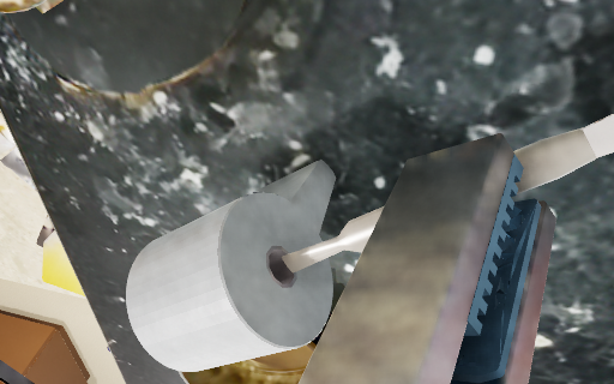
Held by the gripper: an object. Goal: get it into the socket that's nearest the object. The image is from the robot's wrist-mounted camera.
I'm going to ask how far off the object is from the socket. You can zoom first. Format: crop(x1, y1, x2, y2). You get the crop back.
crop(220, 150, 380, 310)
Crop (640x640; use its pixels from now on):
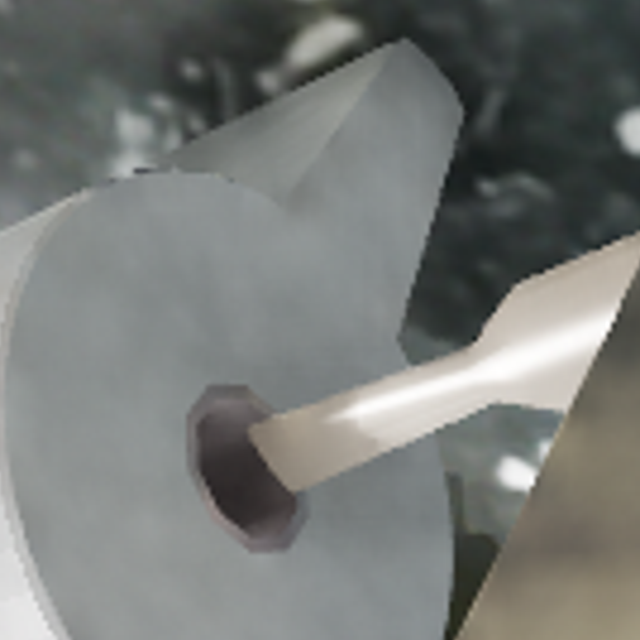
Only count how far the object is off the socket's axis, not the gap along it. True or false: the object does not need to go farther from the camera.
False
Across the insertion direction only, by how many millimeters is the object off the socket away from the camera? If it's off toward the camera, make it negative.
-1.5 mm
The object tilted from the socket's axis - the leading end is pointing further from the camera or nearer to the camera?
Nearer
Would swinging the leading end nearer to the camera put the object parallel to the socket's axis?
No
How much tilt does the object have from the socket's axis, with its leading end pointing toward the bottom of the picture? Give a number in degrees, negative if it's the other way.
+2
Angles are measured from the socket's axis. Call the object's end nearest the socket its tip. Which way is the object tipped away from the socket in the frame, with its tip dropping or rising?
dropping
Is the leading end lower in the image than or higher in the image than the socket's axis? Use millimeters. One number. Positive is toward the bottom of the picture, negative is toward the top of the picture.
+0.1
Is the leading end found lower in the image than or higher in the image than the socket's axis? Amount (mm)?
0.1 mm lower
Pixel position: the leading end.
(271, 460)
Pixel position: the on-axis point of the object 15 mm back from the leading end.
(445, 389)
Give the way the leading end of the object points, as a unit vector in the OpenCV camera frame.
[-0.78, 0.37, 0.51]
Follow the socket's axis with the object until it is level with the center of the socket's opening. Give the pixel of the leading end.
(235, 473)
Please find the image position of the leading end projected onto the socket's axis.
(284, 454)
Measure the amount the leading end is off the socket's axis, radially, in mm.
1.5
